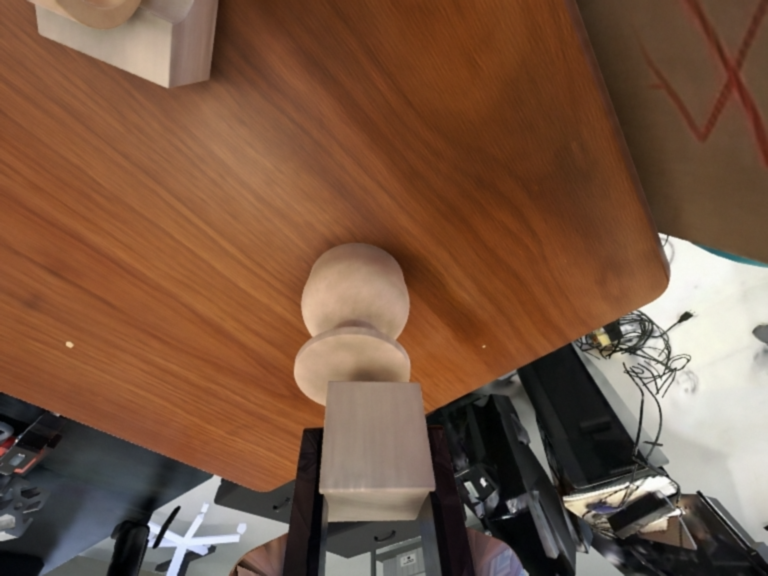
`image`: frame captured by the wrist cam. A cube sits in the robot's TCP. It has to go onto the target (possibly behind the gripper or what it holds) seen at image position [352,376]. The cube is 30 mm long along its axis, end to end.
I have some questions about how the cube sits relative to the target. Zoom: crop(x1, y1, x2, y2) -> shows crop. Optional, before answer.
crop(270, 280, 540, 550)
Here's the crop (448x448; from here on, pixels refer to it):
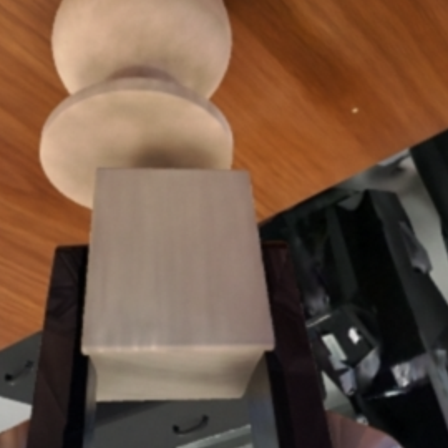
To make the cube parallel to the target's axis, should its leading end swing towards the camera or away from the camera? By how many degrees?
away, 7.0°
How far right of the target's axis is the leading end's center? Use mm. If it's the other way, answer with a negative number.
6.3
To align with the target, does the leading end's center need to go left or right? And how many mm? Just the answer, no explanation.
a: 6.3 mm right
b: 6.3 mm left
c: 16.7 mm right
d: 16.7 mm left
b
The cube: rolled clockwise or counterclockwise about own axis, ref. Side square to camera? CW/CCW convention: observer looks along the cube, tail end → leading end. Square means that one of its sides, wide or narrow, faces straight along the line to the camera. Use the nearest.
clockwise
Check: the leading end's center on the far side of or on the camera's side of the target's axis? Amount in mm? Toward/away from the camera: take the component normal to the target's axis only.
far side, 2.1 mm
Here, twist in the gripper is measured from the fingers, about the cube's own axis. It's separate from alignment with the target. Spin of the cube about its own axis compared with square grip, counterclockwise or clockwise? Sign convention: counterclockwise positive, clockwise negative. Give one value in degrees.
-3.0
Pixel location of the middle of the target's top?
(137, 160)
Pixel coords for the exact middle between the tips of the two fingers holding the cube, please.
(169, 269)
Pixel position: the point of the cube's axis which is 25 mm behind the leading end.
(168, 345)
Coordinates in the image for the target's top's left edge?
(39, 160)
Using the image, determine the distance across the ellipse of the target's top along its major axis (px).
195 px
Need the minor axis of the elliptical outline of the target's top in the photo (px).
126 px
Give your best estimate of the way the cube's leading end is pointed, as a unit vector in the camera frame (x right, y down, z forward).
[-0.04, -0.68, 0.73]
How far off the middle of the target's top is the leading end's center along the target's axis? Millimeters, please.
9.4 mm
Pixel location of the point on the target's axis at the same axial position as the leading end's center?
(135, 199)
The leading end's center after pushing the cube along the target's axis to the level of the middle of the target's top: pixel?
(166, 167)
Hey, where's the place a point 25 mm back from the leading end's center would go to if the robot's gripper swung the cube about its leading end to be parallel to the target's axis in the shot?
(167, 338)
